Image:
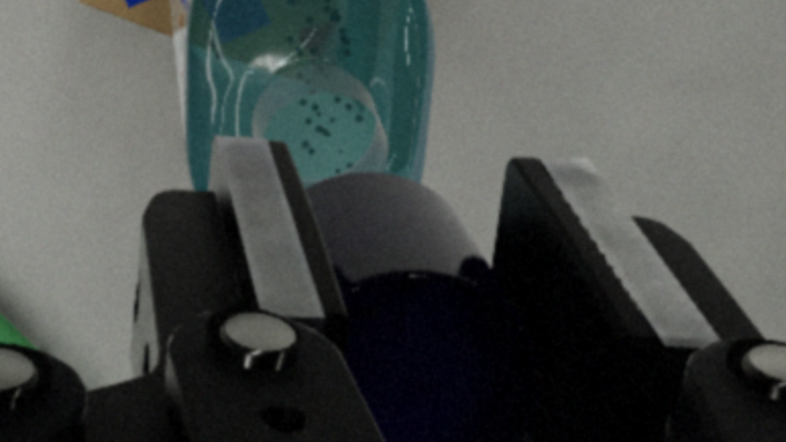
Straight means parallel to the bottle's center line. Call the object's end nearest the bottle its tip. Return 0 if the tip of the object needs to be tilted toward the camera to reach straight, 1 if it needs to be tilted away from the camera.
0
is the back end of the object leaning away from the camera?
no
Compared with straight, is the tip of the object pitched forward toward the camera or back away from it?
The tip is pitched back away from the camera.
